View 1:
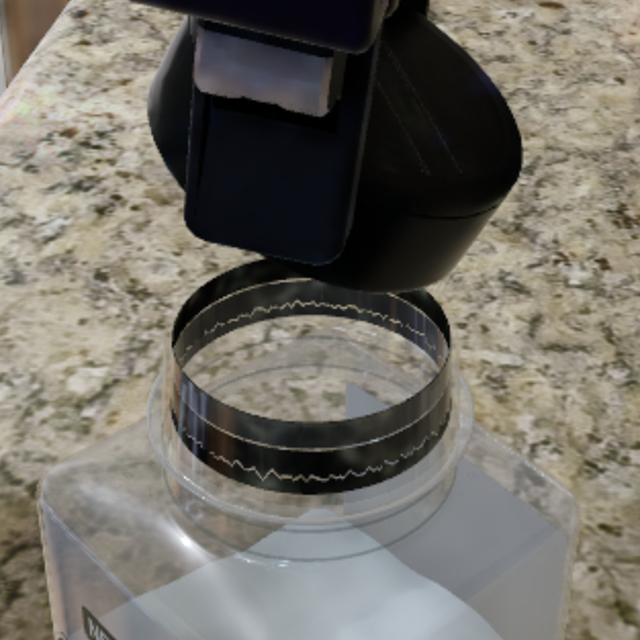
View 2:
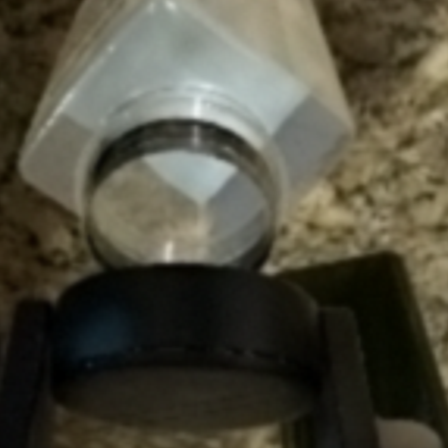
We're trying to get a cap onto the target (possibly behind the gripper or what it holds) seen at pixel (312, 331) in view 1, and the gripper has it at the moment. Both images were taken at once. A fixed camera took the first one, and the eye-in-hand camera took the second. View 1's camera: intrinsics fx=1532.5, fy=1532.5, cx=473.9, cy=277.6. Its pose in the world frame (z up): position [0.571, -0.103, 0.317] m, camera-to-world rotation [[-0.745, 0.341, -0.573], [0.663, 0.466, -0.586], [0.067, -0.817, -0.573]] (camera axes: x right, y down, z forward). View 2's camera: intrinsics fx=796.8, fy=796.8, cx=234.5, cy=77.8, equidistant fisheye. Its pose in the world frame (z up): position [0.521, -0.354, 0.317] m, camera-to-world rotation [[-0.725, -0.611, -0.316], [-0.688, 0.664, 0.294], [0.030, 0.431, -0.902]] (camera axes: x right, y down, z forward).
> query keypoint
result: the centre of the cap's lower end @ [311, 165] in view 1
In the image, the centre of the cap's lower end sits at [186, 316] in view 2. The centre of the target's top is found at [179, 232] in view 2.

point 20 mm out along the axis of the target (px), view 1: [313, 231]
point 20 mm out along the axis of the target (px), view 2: [177, 286]
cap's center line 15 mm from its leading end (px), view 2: [185, 384]
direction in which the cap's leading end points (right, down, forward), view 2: [-0.01, -0.79, 0.62]
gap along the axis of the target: 31 mm
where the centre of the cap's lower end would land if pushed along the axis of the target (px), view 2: [188, 230]
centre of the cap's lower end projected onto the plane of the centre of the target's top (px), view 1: [310, 323]
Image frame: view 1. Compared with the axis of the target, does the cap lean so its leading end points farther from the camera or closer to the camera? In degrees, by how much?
farther, 6°
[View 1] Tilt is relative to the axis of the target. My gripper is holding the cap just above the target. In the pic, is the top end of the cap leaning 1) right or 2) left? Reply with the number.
1
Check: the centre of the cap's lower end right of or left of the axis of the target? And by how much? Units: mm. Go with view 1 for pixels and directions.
0 mm
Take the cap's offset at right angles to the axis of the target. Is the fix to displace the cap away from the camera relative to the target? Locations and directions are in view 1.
No
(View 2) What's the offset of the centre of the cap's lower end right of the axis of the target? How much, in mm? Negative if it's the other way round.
2
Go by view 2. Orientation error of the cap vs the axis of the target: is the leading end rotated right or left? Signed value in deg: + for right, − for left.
-1
